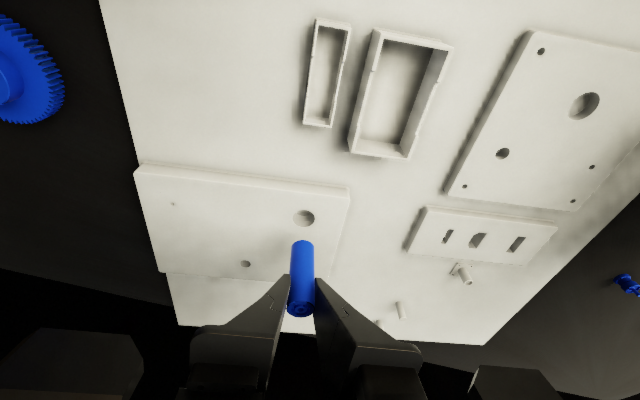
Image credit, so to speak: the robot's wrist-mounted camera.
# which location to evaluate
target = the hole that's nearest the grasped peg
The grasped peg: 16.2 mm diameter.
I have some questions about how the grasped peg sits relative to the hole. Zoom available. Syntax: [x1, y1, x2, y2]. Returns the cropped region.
[250, 180, 400, 330]
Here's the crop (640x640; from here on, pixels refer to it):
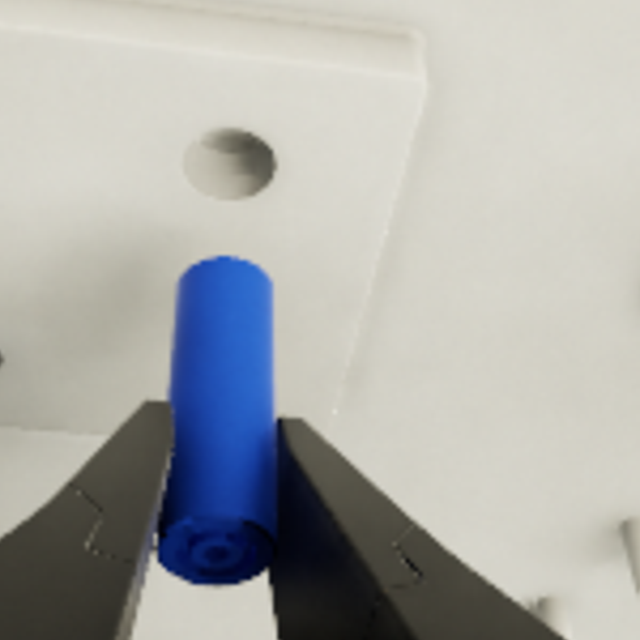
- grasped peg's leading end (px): [225, 289]
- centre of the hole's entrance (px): [228, 165]
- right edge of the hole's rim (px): [275, 167]
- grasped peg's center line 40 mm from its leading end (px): [218, 498]
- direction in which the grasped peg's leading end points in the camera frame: [-0.03, -0.58, 0.81]
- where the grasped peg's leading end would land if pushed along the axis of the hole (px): [229, 189]
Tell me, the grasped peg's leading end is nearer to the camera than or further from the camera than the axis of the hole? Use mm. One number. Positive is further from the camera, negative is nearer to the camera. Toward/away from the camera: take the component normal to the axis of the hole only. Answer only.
5.7
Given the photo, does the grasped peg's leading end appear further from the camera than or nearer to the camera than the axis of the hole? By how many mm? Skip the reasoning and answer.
further, 5.7 mm
